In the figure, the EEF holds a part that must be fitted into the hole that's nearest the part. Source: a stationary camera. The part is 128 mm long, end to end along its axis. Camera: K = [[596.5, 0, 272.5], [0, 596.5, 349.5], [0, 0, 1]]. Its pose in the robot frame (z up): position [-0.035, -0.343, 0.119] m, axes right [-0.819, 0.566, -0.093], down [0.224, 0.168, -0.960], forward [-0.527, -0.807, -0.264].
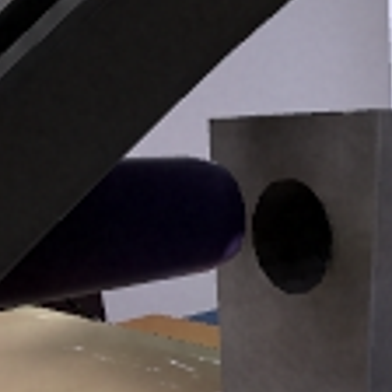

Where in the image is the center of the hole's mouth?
[289, 238]
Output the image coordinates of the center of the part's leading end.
[222, 212]
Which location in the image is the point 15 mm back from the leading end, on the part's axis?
[105, 228]
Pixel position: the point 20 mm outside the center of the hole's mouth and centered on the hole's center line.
[160, 260]
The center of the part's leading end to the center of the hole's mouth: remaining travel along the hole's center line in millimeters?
11 mm
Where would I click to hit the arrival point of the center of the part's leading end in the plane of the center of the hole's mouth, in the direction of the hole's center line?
[292, 203]
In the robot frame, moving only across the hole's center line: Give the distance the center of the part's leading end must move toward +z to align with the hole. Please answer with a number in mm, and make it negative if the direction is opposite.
-4
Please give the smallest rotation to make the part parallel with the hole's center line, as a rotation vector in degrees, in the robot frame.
[0, -1, 0]
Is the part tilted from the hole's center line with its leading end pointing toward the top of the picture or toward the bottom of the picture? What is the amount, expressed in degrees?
1 degree up
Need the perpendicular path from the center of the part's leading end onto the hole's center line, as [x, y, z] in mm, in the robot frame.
[0.1, -1.1, -4.4]
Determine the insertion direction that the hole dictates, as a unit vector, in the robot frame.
[-0.99, -0.13, 0.00]
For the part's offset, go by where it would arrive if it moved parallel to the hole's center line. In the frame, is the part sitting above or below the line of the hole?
Above
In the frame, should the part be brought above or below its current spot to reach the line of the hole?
Below
